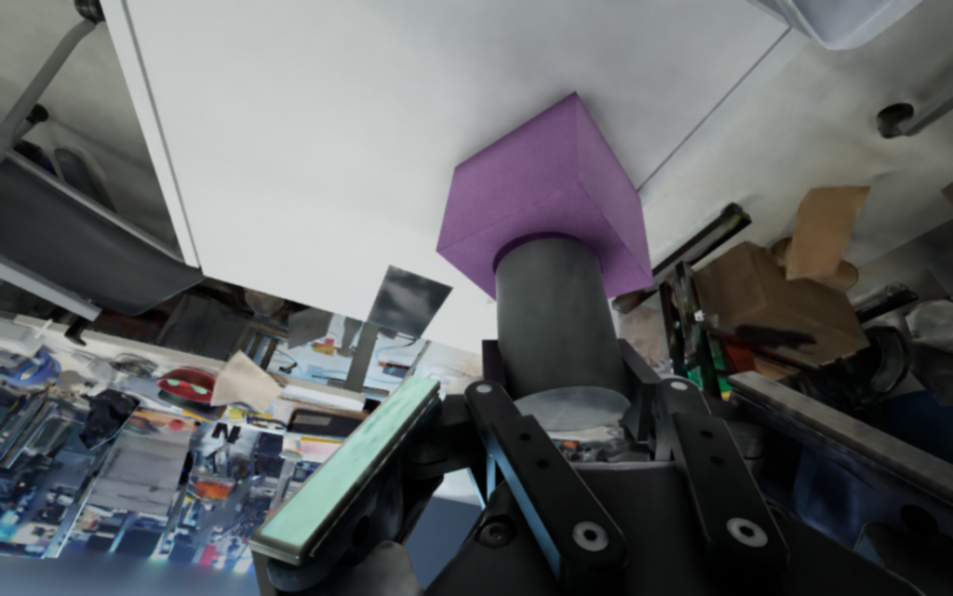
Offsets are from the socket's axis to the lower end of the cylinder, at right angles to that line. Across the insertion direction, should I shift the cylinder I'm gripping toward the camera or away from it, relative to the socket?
I should shift it away from the camera.
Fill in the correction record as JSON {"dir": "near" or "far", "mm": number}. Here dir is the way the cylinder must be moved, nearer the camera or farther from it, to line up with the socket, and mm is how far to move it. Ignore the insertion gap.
{"dir": "far", "mm": 2.8}
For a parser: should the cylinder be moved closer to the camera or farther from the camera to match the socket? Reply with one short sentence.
It should be moved farther from the camera.
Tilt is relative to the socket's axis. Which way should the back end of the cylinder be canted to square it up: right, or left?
It should be canted left.
